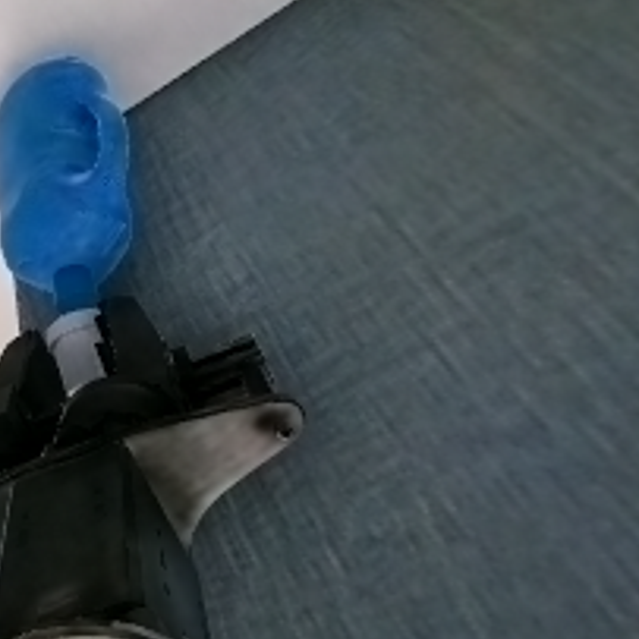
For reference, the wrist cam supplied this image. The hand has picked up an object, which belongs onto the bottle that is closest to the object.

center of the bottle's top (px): [77, 305]
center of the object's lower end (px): [82, 328]
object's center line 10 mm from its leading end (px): [88, 353]
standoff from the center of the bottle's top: 0.8 cm
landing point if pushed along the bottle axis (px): [78, 309]
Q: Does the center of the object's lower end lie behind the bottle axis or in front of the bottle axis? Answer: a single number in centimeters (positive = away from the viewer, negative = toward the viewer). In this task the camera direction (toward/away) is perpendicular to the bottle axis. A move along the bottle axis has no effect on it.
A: 0.3
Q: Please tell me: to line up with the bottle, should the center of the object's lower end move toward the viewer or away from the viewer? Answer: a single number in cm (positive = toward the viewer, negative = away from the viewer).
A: 0.3
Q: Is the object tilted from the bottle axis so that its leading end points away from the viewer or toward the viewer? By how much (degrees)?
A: 3 degrees toward
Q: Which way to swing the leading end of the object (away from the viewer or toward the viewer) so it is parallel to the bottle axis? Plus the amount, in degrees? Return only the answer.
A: 3 degrees away
